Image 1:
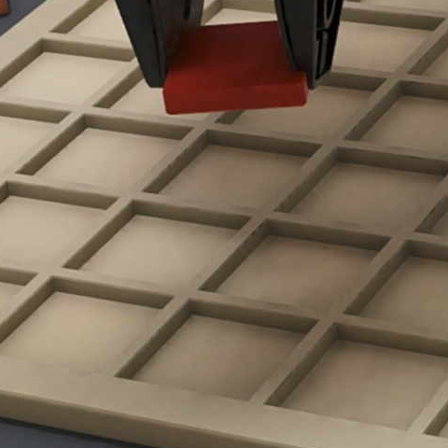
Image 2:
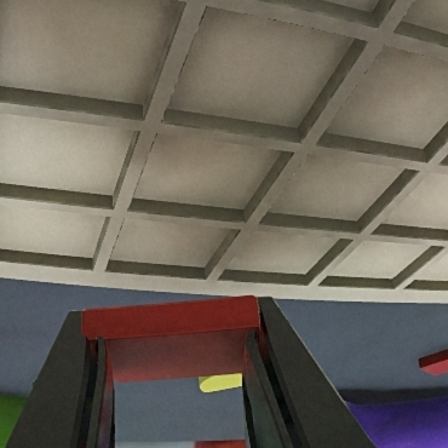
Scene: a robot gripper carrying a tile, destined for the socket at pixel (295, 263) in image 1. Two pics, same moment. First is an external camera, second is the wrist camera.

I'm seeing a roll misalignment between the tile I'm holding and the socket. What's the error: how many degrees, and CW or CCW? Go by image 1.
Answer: 22° CCW
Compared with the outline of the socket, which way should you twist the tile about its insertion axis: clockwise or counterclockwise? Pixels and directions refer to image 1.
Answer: Twist it clockwise.
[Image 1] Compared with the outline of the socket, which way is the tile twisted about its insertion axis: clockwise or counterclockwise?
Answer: It's twisted counterclockwise.
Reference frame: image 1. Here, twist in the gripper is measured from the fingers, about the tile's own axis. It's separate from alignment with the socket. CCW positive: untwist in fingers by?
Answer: -7°
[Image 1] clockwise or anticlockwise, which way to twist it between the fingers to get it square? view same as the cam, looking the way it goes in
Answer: clockwise
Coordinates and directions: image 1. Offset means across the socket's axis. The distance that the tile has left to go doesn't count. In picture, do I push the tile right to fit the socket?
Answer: Yes
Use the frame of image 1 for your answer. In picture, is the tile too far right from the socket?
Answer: No
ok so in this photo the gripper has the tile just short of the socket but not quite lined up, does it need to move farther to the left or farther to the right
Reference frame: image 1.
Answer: farther to the right
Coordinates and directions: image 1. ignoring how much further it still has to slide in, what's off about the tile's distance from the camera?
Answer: it's too far
